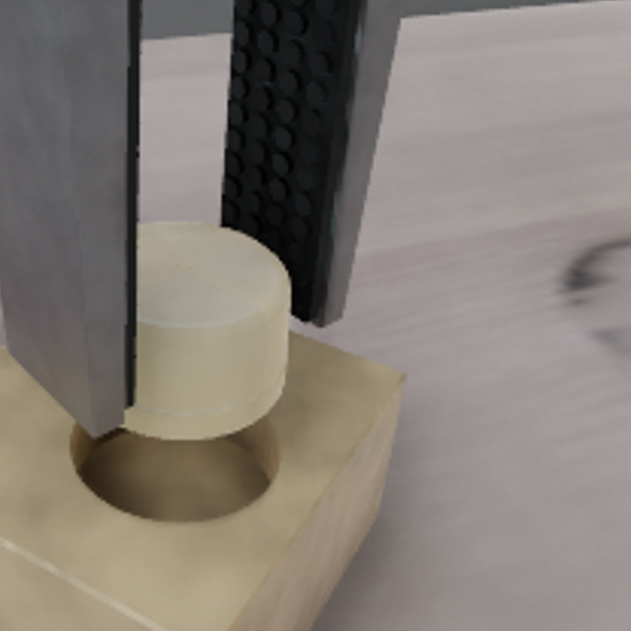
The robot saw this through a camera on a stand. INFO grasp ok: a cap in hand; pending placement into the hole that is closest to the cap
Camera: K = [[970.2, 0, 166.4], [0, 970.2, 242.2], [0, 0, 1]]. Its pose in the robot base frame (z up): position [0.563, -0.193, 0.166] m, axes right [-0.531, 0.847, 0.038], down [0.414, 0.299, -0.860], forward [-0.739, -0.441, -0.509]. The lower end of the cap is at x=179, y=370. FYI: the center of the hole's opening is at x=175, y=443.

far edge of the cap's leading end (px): x=182, y=310
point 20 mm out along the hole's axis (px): x=182, y=332
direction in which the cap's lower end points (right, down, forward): [-0.03, 0.86, 0.51]
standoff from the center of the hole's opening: 11.0 mm
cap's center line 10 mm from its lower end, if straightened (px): x=182, y=313
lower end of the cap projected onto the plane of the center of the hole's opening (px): x=175, y=429
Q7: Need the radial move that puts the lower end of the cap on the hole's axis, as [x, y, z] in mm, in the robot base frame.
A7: [2.6, 1.6, 0.0]
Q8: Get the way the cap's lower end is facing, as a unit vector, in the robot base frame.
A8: [0.00, 0.00, -1.00]
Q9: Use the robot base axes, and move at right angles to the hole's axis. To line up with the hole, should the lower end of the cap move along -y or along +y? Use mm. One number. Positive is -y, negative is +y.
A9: -1.6
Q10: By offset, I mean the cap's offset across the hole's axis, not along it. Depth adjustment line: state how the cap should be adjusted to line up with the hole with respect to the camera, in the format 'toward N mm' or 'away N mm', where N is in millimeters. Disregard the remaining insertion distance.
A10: toward 3.0 mm
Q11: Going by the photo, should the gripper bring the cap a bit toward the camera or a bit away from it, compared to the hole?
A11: A bit toward the camera, 3.0 mm.
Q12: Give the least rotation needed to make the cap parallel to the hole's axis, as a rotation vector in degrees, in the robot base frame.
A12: [0, 0, 0]
